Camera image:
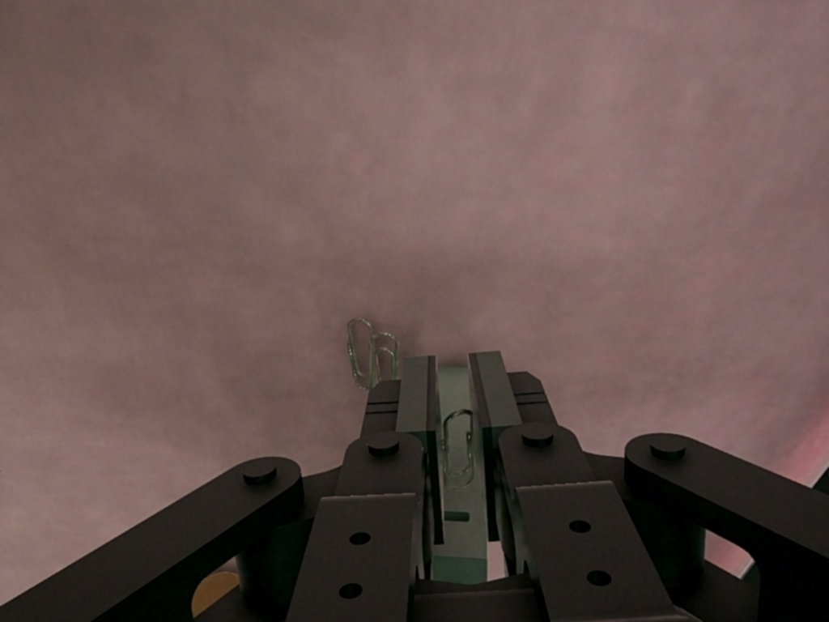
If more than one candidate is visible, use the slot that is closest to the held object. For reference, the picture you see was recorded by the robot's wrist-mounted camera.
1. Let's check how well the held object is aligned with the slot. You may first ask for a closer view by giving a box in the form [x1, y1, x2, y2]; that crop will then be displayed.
[380, 380, 530, 530]
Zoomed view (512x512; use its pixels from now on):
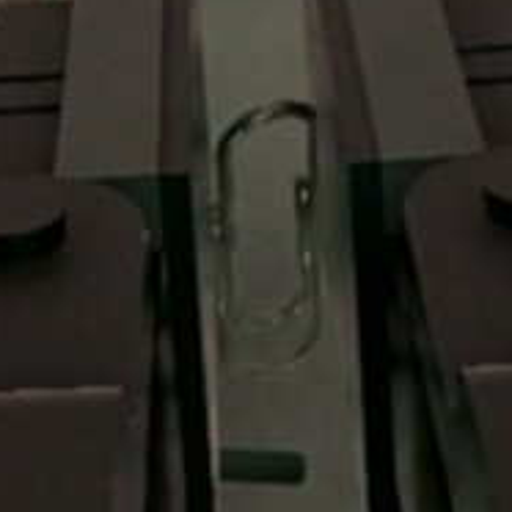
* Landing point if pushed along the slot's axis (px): [276, 461]
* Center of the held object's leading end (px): [274, 372]
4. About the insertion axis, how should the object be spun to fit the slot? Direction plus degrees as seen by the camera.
CW 25°
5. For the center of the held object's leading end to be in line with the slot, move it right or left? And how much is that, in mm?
Left, 2.6 mm
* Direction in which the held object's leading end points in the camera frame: [0.07, 0.71, 0.70]
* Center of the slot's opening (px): [239, 465]
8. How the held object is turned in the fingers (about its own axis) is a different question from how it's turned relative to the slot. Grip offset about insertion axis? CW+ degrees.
-19°
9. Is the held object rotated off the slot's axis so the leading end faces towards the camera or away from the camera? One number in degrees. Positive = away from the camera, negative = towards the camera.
3
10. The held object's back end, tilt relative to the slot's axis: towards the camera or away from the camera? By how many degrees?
Towards, 3°
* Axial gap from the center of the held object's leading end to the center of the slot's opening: 10.4 mm
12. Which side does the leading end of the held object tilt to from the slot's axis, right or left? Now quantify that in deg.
Right, 1°
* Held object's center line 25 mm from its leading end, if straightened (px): [268, 126]
